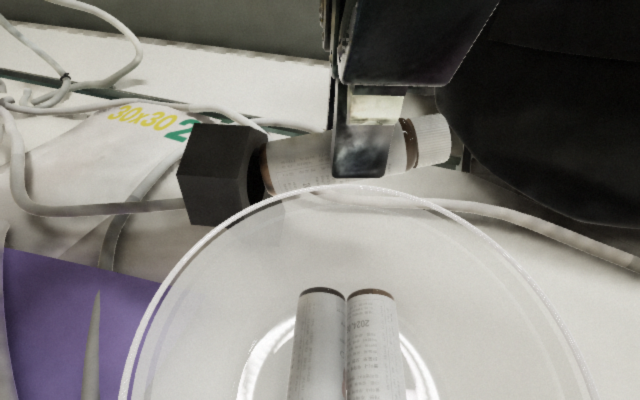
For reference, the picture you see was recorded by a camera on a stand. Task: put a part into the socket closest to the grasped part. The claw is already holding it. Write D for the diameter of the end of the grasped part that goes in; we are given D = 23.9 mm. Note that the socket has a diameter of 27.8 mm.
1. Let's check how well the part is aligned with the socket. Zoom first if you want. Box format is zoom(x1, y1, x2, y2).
zoom(170, 40, 480, 350)
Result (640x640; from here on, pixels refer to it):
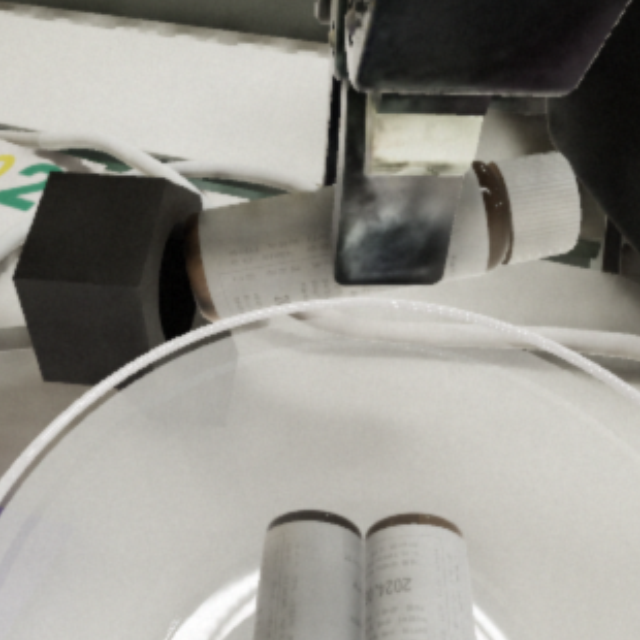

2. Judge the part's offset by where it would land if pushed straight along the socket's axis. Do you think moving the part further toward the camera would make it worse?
Yes

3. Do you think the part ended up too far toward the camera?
Yes

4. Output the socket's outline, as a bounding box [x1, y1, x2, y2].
[158, 220, 198, 348]

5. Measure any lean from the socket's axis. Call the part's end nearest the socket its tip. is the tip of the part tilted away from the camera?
no

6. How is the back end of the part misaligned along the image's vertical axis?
Tilted up

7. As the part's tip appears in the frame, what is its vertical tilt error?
Tip tilted down

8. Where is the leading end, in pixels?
(196, 269)

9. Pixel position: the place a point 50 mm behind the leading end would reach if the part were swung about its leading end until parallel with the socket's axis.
(434, 285)

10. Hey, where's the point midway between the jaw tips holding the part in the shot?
(376, 240)

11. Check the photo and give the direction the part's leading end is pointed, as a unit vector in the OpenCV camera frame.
[-0.98, 0.18, 0.05]

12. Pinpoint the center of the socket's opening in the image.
(180, 285)

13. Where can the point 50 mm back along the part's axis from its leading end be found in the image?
(429, 225)

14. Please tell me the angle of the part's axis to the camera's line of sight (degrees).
78°

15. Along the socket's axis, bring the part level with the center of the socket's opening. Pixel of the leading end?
(178, 267)

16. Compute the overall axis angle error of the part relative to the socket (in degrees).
15°
